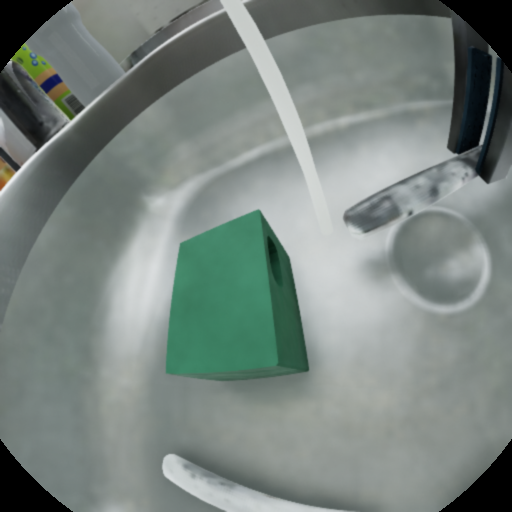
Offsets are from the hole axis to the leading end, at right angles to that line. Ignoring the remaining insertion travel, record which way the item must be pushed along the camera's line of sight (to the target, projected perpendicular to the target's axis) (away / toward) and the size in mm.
Toward, 11.3 mm

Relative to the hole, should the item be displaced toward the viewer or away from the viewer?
Toward the viewer

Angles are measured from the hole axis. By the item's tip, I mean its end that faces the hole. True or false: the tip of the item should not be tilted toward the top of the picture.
False

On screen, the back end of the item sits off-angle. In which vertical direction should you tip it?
Down

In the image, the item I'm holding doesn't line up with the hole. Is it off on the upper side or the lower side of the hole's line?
upper
